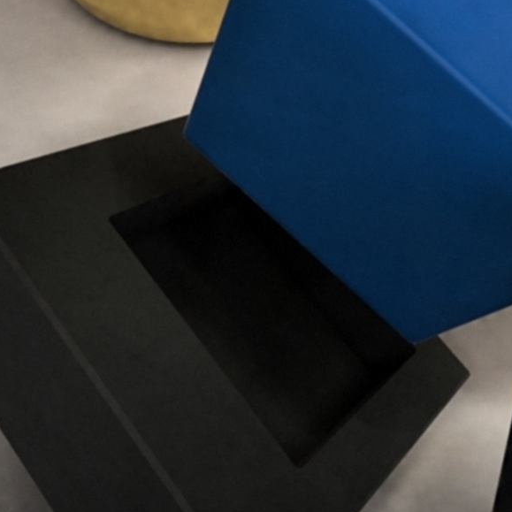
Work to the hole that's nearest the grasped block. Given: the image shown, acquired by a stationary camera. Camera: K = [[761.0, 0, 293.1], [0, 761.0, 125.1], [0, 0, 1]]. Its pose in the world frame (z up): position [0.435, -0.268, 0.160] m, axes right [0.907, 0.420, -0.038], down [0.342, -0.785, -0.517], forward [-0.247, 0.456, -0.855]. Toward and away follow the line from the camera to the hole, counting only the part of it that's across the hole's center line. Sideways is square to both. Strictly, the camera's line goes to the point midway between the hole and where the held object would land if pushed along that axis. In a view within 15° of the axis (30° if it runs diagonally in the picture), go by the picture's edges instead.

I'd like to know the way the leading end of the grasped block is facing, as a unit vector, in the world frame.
[-0.40, -0.47, -0.79]

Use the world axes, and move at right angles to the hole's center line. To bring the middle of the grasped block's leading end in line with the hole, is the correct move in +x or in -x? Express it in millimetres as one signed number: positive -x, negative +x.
-3

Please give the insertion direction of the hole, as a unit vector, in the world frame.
[-0.38, -0.49, -0.78]

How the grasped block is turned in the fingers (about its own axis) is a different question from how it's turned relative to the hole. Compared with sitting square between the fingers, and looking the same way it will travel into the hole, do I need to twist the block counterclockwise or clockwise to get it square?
clockwise

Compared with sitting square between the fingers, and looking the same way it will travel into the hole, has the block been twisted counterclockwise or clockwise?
counterclockwise

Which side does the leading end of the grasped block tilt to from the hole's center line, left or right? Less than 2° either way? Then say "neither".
neither

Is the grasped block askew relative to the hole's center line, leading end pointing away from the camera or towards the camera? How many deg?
2° away

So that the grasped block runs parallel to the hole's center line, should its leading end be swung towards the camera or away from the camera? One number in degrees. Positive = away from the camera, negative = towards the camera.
-2

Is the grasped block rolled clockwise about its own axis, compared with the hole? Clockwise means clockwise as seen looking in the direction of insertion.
no

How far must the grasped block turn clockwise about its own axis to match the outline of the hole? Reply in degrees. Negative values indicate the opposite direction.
14
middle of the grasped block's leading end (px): [345, 177]
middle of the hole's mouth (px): [273, 288]
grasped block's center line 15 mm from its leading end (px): [415, 103]
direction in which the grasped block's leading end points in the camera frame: [-0.53, 0.64, 0.56]
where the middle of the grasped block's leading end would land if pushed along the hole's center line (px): [254, 279]
